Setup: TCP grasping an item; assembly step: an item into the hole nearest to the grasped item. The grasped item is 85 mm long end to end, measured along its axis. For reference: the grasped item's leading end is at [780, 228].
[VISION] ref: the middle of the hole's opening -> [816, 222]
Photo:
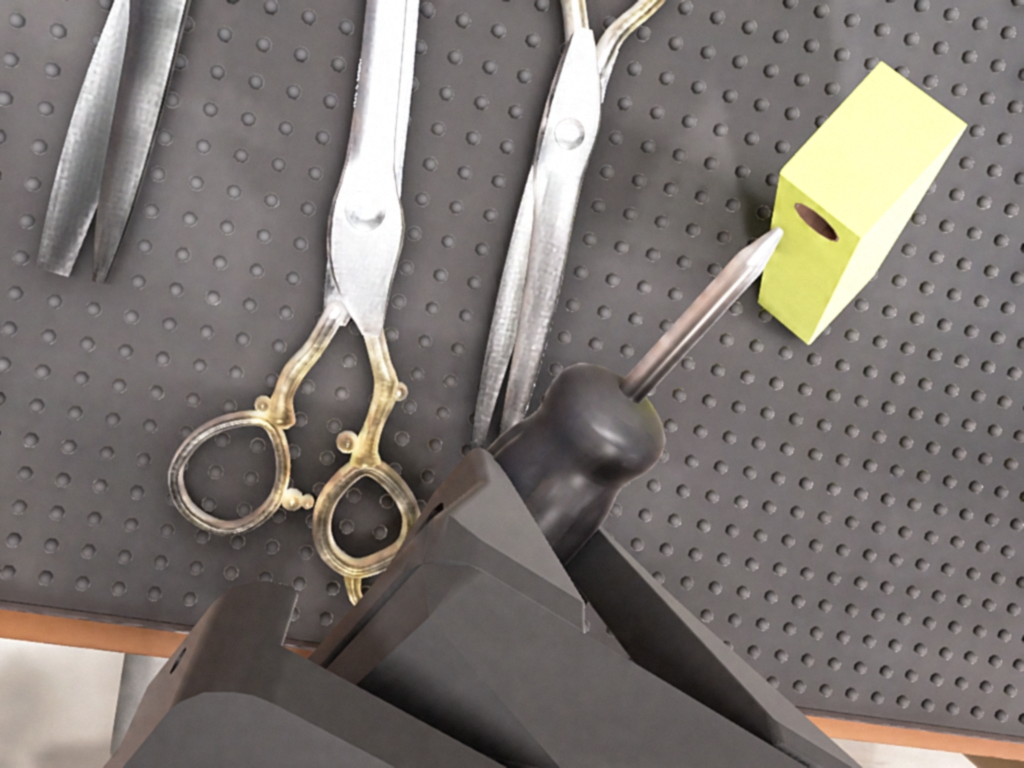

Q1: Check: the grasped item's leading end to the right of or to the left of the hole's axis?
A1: Left
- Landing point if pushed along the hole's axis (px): [804, 203]
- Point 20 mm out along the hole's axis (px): [731, 314]
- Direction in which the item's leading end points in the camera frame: [0.60, -0.70, -0.38]
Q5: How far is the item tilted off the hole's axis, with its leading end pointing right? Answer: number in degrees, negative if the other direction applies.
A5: 0.0
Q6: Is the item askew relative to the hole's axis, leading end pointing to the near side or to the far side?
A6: Near side
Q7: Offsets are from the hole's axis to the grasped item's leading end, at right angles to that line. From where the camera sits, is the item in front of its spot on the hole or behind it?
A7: in front
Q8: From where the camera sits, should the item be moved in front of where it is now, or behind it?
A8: behind
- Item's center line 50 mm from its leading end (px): [583, 444]
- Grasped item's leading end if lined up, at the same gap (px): [793, 247]
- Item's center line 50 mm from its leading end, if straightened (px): [566, 460]
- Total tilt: 20.4°
